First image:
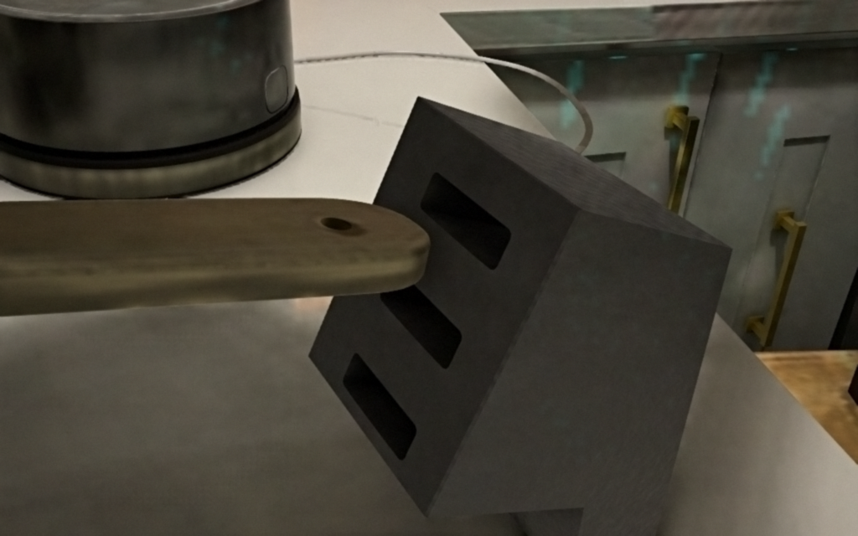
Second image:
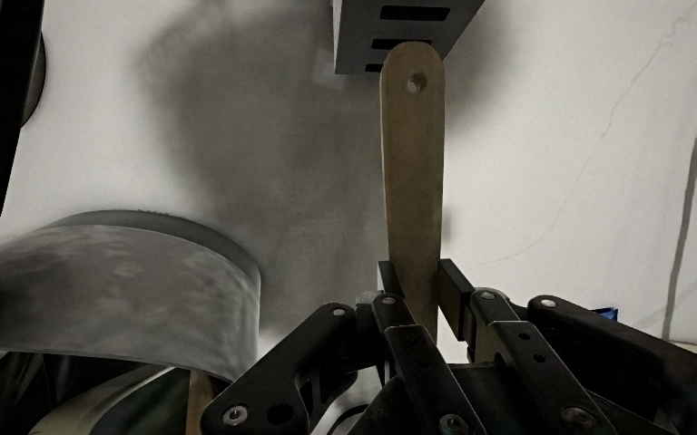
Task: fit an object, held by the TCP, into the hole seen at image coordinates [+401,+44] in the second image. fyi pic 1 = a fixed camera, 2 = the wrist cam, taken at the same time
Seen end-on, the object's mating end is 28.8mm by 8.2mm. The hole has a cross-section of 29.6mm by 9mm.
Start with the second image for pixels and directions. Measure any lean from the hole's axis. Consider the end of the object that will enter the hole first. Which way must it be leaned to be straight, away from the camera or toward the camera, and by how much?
Away from the camera, 11°
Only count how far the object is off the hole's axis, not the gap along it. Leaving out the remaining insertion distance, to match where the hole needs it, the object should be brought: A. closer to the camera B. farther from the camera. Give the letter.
B
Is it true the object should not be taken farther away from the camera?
No
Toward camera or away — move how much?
16.0 mm away from the camera.
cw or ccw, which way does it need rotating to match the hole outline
cw
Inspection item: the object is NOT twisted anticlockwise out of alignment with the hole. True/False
False
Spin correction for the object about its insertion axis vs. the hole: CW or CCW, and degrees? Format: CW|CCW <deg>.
CW 4
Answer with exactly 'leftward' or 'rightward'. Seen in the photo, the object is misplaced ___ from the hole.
rightward
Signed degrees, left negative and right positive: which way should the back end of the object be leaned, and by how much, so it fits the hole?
+2°
